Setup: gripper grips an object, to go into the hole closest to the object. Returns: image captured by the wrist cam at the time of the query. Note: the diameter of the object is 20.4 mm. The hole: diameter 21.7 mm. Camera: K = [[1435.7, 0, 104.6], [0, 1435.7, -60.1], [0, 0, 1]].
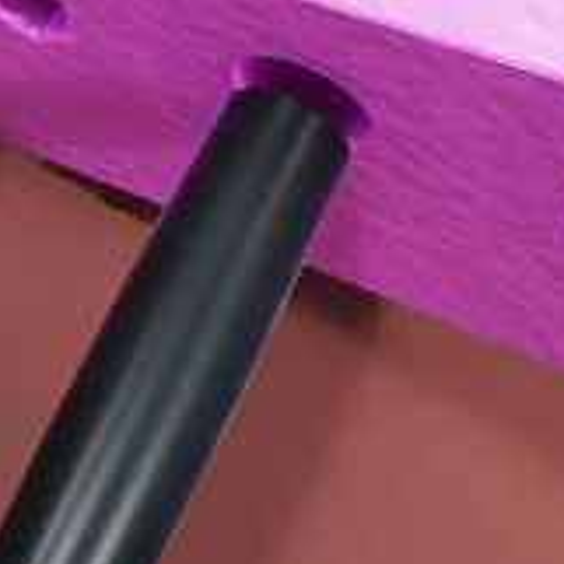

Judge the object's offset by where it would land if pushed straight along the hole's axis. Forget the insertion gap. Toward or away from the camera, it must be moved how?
Toward the camera
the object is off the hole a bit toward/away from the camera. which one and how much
away, 2 mm
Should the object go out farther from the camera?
No
